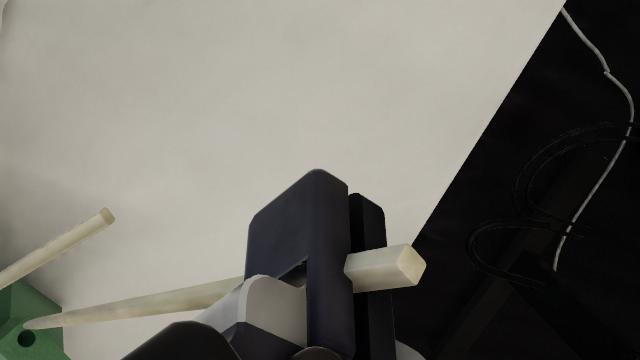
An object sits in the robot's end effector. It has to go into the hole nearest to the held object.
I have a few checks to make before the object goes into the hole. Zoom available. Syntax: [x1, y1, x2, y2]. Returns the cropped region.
[0, 260, 100, 360]
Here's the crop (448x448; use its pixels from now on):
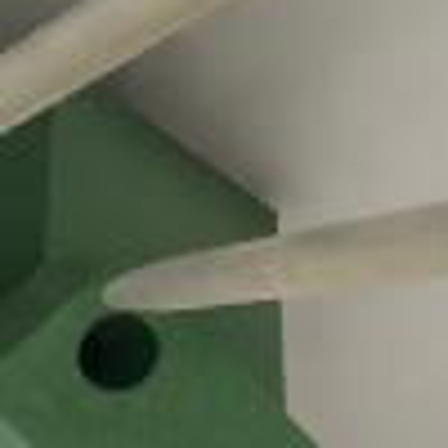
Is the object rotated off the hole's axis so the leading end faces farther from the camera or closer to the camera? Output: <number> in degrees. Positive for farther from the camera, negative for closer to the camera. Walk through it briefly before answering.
If it were straight, the object would be seen about 15° from end-on
It's seen about 14° from end-on
Its tail end leans 15 - 14 = 1° closer to the camera, so its leading end points farther from the camera
So: 1
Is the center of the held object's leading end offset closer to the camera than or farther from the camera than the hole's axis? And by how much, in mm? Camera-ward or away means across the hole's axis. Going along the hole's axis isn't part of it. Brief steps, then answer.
Leading end at x=113, y=293, hole at x=118, y=352
Gap along the axis ≈ 0.2 mm
Pushed straight in, it lands at x=113, y=293
Its miss has a component of 1.6 px closer to the camera
Scale that way ≈ 11.8 px/mm
Offset = 1.6 / 11.8 = 0.1 mm
So: closer, 0.1 mm
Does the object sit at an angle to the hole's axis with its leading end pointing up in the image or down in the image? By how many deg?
0 degrees
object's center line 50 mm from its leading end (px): x=281, y=266
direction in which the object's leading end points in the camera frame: [-0.60, 0.21, 0.77]
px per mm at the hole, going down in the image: 11.3
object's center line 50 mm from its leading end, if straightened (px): x=297, y=261
